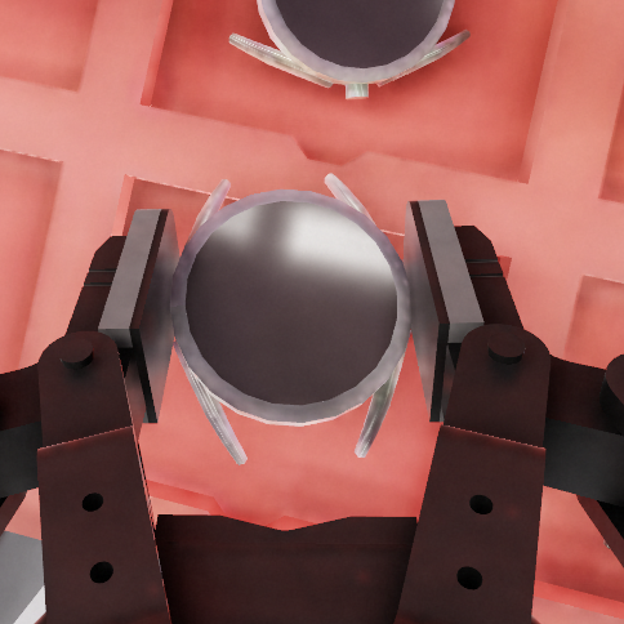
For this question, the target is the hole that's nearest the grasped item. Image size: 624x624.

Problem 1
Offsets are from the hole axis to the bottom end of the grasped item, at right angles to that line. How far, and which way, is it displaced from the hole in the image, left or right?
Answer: 2.6 mm right

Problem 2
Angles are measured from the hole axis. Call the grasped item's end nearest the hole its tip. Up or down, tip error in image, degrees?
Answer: Down 20.2°

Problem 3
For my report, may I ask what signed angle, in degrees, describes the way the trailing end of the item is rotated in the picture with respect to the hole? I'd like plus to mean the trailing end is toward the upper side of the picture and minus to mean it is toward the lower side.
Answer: +20.2°

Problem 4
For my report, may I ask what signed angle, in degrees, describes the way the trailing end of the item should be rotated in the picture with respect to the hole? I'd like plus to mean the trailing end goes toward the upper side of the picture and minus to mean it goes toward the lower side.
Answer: -20.2°

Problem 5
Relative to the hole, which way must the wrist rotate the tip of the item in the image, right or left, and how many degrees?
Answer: Right, 5.1 degrees

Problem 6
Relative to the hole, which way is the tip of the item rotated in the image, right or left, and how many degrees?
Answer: Left, 5.1 degrees

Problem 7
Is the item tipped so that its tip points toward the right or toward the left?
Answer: Its tip points toward the left.

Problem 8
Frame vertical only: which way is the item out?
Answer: Toward the top

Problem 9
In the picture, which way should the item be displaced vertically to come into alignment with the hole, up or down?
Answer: Down

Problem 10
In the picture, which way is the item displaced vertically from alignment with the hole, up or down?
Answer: Up
